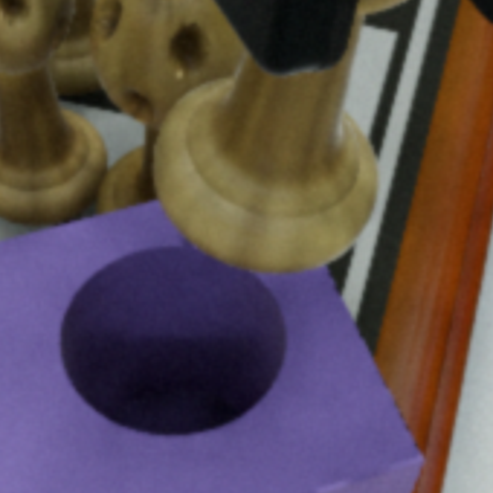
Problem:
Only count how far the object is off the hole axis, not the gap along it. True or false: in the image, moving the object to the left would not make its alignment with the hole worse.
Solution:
True
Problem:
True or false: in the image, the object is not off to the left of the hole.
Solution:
True
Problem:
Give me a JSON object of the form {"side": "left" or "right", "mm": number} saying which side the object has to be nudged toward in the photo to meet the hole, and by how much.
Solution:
{"side": "left", "mm": 10.9}
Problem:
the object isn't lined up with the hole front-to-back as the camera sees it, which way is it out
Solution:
back, away from the camera
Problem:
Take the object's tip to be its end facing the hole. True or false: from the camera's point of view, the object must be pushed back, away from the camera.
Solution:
False
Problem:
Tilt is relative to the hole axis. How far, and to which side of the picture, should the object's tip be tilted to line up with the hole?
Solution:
9° to the right
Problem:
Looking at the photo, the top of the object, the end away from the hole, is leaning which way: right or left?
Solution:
right
